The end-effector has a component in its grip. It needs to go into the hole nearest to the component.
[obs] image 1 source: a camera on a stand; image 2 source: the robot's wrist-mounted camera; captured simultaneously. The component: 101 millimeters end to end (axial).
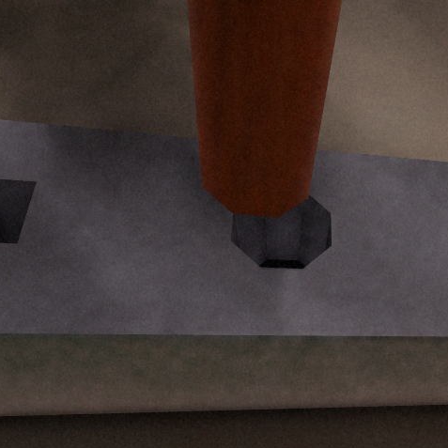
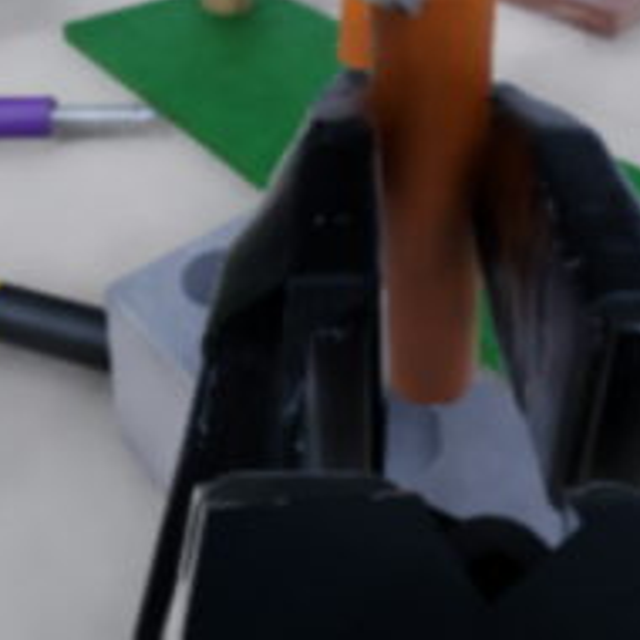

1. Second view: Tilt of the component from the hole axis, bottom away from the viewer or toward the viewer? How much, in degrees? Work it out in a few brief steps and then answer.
If it were straight, the component would be seen about 42° from end-on
It's seen about 40° from end-on
Its rear end leans 42 - 40 = 2° toward the viewer, so its bottom points away from the viewer
Answer: Away, 2°

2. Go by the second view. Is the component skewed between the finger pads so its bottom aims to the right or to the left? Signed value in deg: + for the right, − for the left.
2

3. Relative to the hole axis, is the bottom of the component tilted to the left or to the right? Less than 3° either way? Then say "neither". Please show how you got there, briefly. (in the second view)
Bottom at (428, 365)
50 mm back along its center line: (429, 104)
If it were straight, that would be at (470, 101)
The difference has a component of 40.2 px to the left
At about 7.57 px/mm, that's 40.2 / 7.57 = 5.3 mm
Its rear end leans asin(5.3 / 50) = 6° that way, so its bottom points to the right
Answer: Right
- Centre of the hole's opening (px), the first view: (282, 226)
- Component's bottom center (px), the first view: (257, 178)
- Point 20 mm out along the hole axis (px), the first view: (283, 149)
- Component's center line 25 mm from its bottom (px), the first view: (265, 14)
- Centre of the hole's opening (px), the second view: (389, 428)
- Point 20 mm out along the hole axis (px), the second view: (400, 345)
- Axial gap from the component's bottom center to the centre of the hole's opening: 16.5 mm
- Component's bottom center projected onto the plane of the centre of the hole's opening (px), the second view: (417, 433)
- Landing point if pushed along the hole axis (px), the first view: (261, 239)

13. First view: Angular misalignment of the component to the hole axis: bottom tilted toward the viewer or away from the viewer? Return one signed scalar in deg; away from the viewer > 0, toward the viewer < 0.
-5

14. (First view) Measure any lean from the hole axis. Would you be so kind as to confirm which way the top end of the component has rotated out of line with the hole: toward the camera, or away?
Away
